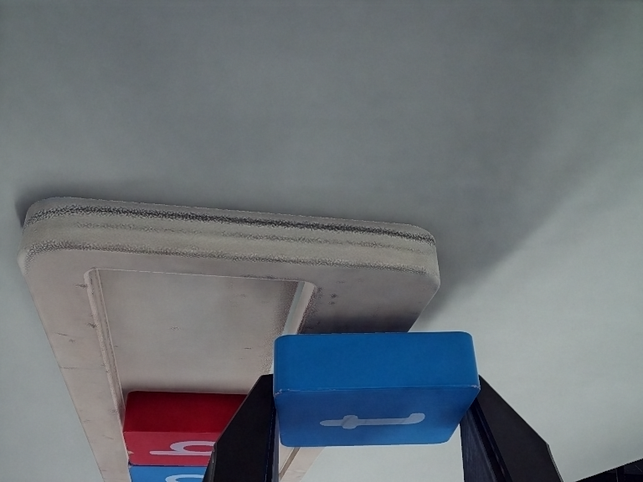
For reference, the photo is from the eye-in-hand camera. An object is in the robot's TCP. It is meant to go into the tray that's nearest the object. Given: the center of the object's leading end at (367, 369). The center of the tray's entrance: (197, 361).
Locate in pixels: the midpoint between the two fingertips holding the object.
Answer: (369, 381)
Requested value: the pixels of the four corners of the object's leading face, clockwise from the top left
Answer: (272, 333), (475, 330), (442, 397), (281, 400)
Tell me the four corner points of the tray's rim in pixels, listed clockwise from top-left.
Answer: (85, 268), (316, 282), (266, 416), (118, 413)
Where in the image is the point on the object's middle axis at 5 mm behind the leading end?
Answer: (369, 396)
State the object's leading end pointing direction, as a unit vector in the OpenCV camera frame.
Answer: [-0.03, -0.85, 0.53]
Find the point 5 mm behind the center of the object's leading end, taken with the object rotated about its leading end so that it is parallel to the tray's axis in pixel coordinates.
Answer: (369, 396)
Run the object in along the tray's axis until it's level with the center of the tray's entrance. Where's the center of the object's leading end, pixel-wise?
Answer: (365, 343)
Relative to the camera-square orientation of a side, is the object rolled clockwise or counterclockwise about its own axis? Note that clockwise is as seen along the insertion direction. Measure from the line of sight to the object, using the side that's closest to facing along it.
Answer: Clockwise
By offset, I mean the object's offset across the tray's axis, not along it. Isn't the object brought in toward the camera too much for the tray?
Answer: Yes
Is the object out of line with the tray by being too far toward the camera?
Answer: Yes
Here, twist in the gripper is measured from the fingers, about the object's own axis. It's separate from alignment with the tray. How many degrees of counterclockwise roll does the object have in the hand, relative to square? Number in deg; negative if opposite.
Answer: +1
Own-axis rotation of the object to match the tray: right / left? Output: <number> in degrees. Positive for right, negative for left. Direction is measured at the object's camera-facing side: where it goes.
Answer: +10
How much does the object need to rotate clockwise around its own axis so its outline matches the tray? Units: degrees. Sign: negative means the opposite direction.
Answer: +10
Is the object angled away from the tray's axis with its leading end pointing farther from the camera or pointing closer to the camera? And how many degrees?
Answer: 0°
